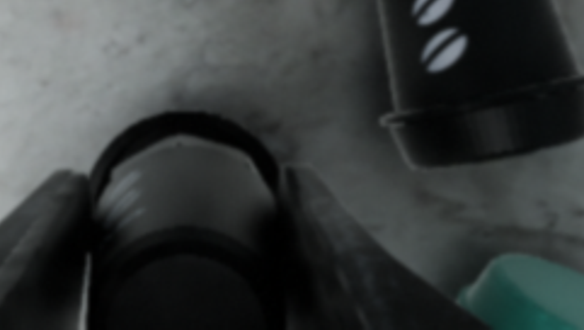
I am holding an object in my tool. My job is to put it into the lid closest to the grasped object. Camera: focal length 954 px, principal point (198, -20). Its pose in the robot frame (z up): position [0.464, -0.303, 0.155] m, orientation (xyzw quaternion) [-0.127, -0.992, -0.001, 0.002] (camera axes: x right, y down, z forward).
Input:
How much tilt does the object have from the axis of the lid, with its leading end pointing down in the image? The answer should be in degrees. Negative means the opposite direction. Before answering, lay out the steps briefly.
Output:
Leading end at (187, 222)
30 mm back along its center line: (186, 296)
If it were straight, that would be at (186, 279)
The difference has a component of 17.4 px down in the image
At about 7.36 px/mm, that's 17.4 / 7.36 = 2.4 mm
Its back end leans asin(2.4 / 30) = 5° that way, so its leading end points up in the image
Final answer: -5
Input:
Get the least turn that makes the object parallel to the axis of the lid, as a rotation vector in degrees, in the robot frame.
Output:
[4, -1, 0]
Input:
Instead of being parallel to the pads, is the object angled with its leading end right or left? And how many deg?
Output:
1 degree left
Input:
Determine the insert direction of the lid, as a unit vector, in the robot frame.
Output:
[0.00, 0.00, -1.00]
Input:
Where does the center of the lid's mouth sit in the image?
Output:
(186, 214)
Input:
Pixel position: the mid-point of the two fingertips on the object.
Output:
(184, 156)
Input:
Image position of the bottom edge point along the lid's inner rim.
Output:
(186, 307)
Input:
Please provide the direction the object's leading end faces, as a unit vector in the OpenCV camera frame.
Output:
[-0.01, -0.08, 1.00]
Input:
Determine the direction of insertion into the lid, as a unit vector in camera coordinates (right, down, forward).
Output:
[0.00, 0.00, 1.00]
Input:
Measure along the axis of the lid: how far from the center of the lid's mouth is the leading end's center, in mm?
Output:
Can't tell exactly from nearly end-on: probably 0 to 18 mm. A side view would settle it.
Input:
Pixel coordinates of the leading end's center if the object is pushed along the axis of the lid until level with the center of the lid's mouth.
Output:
(188, 211)
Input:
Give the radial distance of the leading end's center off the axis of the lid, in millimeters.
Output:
0.6
